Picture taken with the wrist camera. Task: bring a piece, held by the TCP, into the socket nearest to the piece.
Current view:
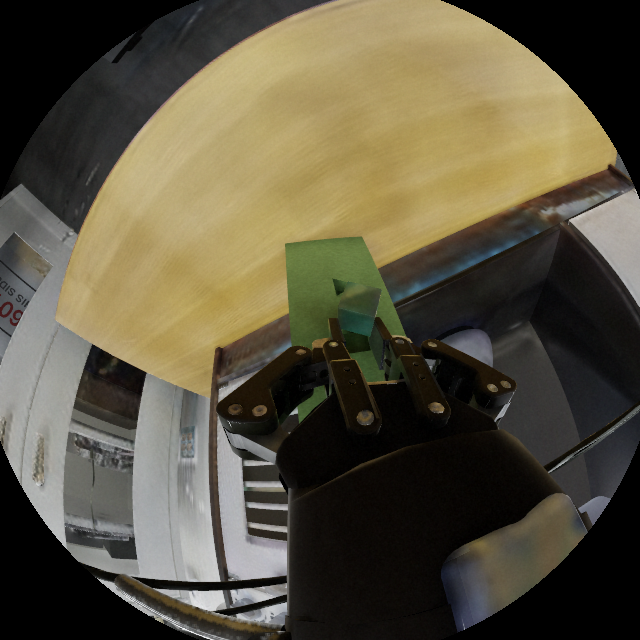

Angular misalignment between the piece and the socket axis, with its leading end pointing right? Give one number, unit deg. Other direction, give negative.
1.3

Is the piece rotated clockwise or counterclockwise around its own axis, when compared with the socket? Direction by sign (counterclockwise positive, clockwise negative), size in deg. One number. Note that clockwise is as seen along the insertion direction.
-27.6

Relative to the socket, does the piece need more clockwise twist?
No.

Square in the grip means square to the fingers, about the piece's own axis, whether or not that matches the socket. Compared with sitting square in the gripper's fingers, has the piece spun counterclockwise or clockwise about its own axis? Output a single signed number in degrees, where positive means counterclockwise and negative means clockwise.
-21.6

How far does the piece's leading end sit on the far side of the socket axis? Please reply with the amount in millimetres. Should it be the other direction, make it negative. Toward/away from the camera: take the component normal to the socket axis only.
5.9

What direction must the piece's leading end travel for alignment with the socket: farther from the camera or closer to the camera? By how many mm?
5.9 mm closer

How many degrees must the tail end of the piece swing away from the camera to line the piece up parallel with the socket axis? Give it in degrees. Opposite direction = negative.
2.9

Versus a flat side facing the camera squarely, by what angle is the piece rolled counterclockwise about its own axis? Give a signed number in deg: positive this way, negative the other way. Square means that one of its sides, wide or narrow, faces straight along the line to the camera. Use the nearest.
-8.3

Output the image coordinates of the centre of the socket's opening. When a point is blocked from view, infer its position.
(355, 337)

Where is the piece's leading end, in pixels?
(358, 319)

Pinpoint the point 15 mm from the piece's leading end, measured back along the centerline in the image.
(359, 307)

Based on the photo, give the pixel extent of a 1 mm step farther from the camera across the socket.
1.0

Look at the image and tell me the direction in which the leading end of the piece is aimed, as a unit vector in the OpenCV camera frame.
[0.06, 0.56, 0.83]

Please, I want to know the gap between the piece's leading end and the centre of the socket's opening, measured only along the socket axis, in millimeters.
16.4

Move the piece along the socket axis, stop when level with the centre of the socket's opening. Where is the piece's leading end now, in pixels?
(355, 331)
